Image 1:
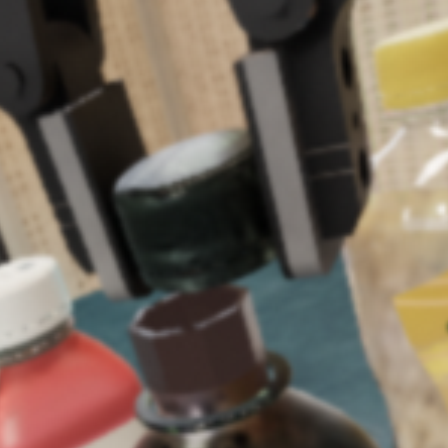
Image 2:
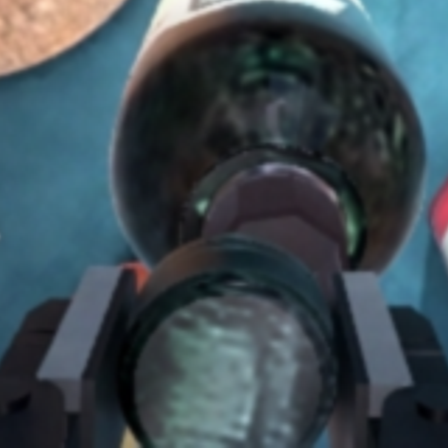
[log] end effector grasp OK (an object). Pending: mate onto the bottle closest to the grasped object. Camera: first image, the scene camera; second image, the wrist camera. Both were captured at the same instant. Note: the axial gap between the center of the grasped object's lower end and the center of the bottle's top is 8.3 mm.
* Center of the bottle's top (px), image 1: (187, 308)
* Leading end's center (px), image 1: (218, 253)
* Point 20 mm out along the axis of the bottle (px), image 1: (157, 207)
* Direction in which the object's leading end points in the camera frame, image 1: [0.34, 0.81, 0.48]
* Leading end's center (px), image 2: (230, 329)
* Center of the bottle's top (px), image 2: (277, 278)
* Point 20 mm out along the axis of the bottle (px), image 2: (283, 344)
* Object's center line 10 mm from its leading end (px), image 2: (229, 357)
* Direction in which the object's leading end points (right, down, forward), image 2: [-0.05, -0.10, 0.99]
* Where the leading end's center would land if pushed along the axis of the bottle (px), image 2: (230, 303)
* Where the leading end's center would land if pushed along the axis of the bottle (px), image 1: (229, 294)
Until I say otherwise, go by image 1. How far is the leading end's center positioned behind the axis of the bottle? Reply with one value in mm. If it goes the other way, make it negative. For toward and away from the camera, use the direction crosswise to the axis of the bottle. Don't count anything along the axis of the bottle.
1
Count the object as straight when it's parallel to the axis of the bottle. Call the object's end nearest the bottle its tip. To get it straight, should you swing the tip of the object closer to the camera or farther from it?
closer
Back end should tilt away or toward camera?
away
